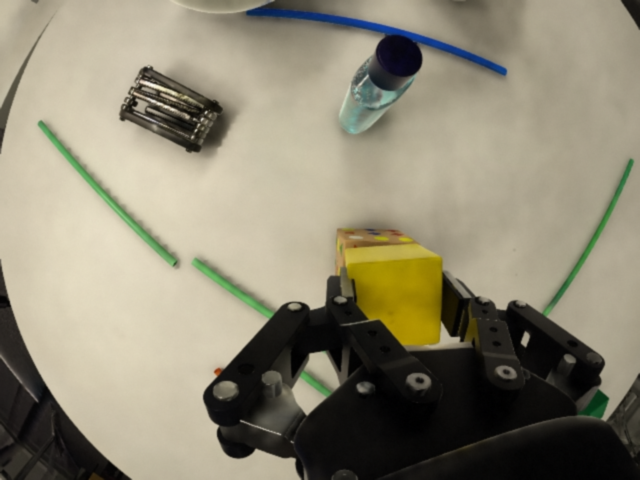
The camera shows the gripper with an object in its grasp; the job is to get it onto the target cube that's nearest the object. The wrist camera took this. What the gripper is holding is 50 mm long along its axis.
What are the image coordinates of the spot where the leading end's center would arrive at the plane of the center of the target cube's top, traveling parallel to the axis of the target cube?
[381, 279]
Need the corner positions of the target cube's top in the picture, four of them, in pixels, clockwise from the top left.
[344, 239], [421, 243], [410, 315], [338, 313]
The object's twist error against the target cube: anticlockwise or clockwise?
The twist error is anticlockwise.
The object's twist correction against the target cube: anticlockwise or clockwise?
The twist correction is clockwise.
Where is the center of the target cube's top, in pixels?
[379, 279]
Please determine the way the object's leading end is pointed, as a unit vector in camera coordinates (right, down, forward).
[0.05, -0.14, 0.99]
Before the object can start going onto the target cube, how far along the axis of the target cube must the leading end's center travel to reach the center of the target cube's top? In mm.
5 mm
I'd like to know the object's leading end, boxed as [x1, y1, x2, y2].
[344, 243, 417, 317]
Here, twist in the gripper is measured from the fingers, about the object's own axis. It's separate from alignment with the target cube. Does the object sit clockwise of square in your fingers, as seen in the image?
No
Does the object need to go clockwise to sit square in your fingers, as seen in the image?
Yes
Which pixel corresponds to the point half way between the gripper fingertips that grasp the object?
[389, 283]
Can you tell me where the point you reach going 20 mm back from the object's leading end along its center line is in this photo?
[388, 290]
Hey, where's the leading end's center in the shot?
[383, 281]
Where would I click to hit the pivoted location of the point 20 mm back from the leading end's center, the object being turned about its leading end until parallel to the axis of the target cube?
[390, 292]
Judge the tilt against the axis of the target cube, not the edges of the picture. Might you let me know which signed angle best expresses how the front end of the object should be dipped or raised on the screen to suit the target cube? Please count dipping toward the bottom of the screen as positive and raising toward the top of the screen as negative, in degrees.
-3°
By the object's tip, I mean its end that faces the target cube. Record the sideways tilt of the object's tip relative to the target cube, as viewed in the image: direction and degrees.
Right, 4°
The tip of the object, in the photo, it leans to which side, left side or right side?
right
